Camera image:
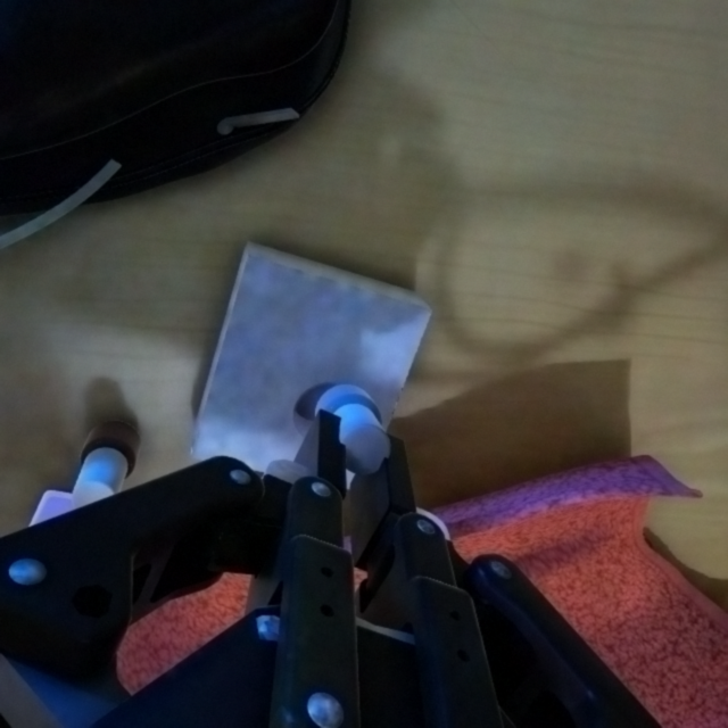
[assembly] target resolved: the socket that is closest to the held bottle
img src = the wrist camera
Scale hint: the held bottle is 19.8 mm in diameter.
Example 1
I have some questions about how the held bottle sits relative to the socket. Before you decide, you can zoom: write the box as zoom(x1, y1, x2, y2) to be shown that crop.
zoom(210, 290, 480, 560)
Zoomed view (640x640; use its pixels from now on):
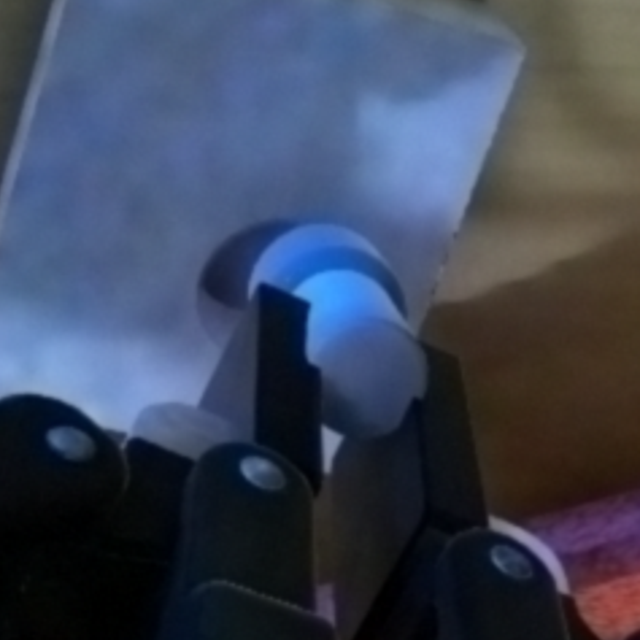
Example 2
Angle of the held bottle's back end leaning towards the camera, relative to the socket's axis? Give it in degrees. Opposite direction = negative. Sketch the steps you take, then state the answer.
If it were straight, the held bottle would be seen about 27° from end-on
It's seen about 16° from end-on
Its back end leans 27 - 16 = 11° closer to the camera, so its leading end points farther from the camera
=> 11
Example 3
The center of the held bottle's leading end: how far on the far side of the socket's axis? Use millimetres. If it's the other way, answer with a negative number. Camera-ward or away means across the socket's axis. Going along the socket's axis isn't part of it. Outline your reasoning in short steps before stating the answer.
Leading end at [318, 291], socket at [277, 294]
Gap along the axis ≈ 23.9 mm
Pushed straight in, it lands at [293, 225]
Its miss has a component of 59.9 px closer to the camera
Scale that way ≈ 5.81 px/mm
Offset = 59.9 / 5.81 = 10.3 mm
=> -10.3
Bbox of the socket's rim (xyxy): [196, 219, 358, 367]
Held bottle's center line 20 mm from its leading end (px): [338, 329]
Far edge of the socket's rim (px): [301, 362]
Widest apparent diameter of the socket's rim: 164 px
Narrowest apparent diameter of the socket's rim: 146 px
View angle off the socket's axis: 27°
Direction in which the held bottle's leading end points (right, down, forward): [-0.16, -0.16, 0.97]
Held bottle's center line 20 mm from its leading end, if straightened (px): [343, 358]
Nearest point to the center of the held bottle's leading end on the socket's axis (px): [300, 366]
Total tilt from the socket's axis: 12°
